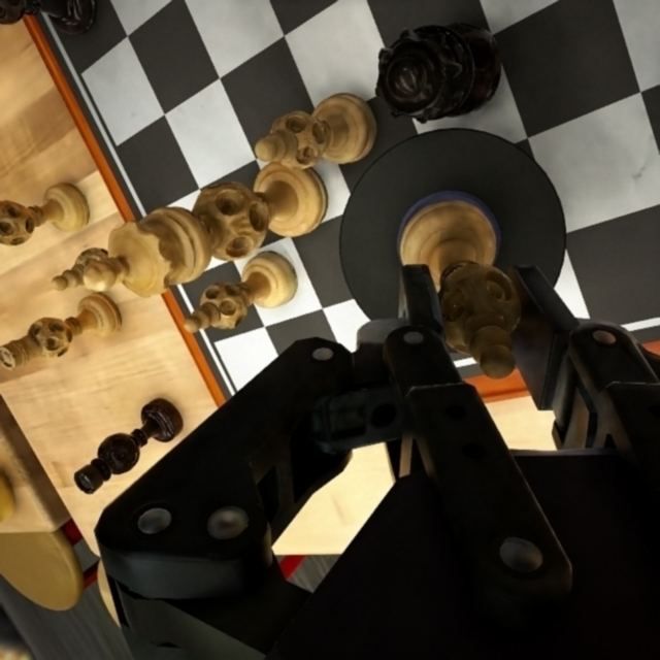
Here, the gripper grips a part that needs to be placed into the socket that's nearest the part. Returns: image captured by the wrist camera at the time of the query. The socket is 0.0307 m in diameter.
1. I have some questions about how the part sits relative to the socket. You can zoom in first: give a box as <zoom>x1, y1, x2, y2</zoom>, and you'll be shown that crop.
<zoom>230, 20, 640, 430</zoom>
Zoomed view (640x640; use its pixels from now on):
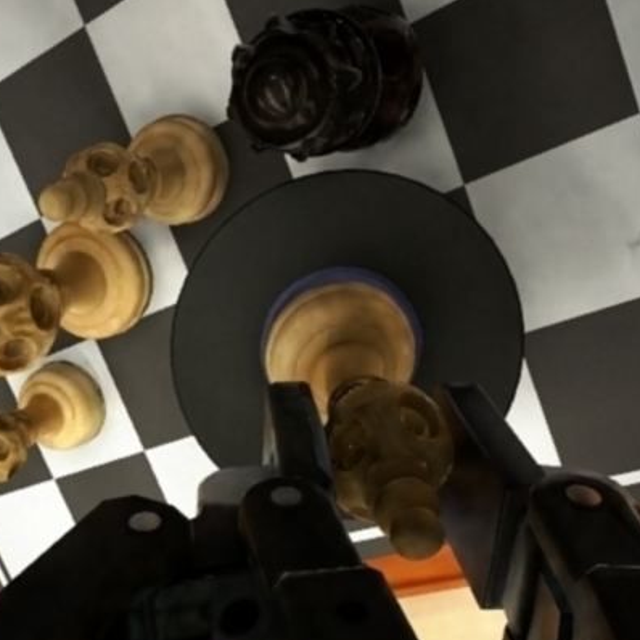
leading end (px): [336, 349]
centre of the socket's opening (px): [339, 347]
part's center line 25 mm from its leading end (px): [359, 404]
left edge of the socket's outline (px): [266, 348]
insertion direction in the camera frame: [0.23, -0.10, 0.97]
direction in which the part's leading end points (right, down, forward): [0.00, -0.52, 0.86]
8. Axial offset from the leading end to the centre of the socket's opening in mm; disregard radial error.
Can't tell exactly when looking along the axis: probably 0 to 17 mm. A look from the side would settle it.
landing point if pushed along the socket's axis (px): [338, 350]
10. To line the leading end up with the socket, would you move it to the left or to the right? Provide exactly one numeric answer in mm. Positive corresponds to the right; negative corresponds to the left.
0.3
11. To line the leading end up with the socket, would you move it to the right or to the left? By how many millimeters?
0.3 mm right
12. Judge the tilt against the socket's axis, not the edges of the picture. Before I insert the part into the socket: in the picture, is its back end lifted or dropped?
Dropped
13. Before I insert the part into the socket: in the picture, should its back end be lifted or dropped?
Lifted
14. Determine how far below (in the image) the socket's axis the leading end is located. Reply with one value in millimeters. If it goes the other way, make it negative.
0.6
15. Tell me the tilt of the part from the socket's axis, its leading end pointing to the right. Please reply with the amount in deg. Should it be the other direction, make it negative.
-12
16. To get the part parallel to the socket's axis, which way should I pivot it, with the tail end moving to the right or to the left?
left
